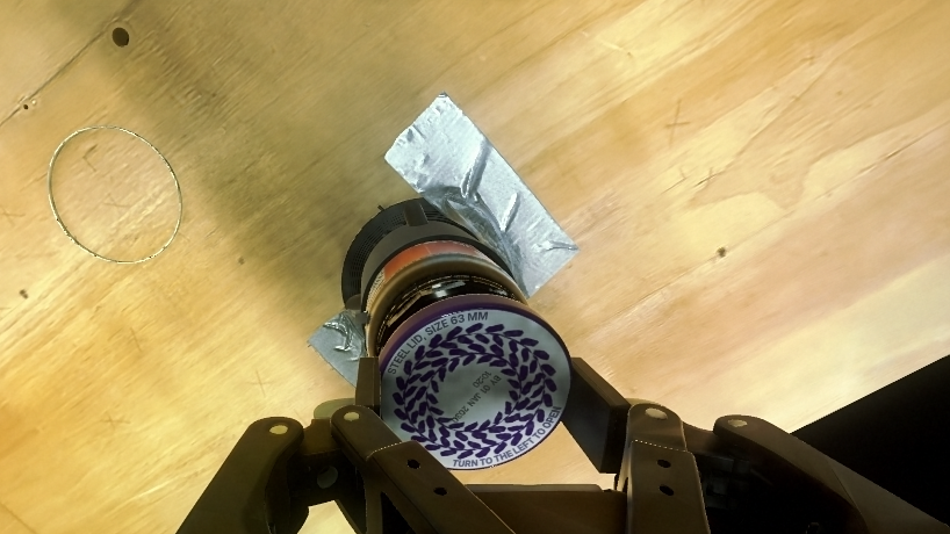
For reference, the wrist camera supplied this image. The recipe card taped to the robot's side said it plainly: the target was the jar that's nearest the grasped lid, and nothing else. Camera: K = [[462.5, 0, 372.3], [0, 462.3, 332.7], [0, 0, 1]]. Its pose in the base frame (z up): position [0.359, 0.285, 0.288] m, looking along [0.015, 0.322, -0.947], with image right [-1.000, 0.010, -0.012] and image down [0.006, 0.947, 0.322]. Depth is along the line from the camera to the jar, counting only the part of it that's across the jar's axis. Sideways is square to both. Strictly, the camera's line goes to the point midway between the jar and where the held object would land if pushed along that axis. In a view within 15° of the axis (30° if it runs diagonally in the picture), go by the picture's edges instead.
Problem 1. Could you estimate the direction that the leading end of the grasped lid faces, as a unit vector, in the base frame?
[0.02, -0.14, -0.99]

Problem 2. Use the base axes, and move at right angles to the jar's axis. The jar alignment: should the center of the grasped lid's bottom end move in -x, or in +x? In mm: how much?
+x, 1.8 mm

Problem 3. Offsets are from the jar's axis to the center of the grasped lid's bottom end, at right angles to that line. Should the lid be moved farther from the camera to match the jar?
No

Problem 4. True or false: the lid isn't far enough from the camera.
False

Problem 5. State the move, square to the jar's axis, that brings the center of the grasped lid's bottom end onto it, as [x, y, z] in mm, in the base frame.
[1.8, -3.0, 0.0]

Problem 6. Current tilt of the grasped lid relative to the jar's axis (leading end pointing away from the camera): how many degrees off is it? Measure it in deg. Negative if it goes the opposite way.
-8

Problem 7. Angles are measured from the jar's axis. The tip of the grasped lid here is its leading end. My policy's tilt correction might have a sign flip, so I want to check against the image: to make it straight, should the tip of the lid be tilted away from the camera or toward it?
The tip should be tilted away from the camera.

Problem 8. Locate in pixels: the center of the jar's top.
[461, 366]

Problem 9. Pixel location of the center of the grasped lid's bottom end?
[468, 380]

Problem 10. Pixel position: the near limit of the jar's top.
[429, 293]

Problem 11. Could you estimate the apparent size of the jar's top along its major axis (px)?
167 px

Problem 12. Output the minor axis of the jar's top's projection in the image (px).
150 px

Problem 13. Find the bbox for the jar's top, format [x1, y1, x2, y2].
[378, 285, 544, 438]

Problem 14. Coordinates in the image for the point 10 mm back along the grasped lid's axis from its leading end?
[474, 396]

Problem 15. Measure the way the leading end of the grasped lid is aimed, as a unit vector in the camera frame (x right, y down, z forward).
[-0.01, -0.45, 0.89]

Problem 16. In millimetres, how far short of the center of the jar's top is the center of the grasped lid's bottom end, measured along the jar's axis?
5.4 mm

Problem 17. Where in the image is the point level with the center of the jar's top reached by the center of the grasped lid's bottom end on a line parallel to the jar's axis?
[465, 374]
